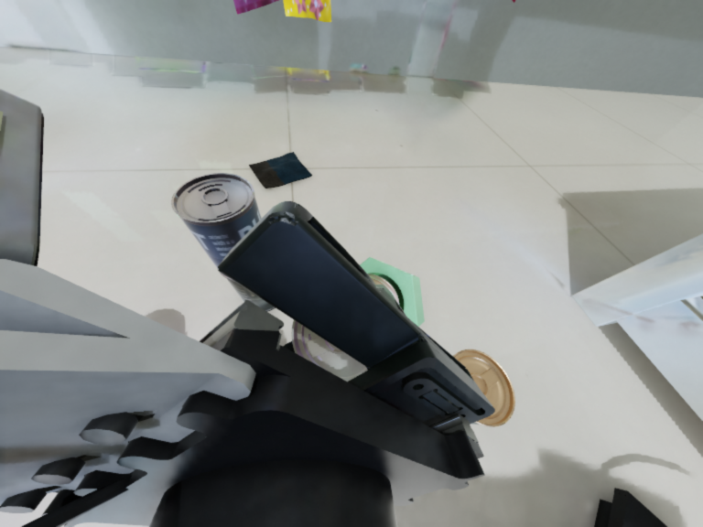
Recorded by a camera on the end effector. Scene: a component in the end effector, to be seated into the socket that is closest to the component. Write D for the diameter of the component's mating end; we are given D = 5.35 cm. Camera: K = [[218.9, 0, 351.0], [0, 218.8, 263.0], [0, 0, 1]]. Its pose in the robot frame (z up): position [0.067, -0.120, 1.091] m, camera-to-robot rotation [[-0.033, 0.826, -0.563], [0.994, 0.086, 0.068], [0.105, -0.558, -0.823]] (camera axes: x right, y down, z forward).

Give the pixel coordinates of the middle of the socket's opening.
(373, 303)

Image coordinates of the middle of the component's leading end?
(368, 303)

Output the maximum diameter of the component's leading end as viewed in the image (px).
61 px

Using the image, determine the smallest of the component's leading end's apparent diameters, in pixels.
56 px

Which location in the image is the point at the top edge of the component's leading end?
(362, 274)

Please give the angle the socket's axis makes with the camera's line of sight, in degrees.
21°

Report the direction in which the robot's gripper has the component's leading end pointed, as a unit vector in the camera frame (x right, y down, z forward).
[0.31, -0.08, 0.95]

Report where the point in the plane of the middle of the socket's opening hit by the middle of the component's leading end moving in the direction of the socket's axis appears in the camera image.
(373, 302)

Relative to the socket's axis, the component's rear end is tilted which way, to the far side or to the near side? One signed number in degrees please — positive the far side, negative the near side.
-5

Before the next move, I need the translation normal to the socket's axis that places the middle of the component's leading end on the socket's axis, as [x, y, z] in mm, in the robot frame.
[0.2, -0.5, -0.4]

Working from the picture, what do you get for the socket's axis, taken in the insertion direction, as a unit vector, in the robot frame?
[-0.43, 0.51, -0.75]

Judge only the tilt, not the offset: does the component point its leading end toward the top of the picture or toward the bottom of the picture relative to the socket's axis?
up

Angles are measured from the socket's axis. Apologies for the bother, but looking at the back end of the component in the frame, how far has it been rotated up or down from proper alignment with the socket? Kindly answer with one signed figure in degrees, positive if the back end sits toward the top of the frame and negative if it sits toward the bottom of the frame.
-12°
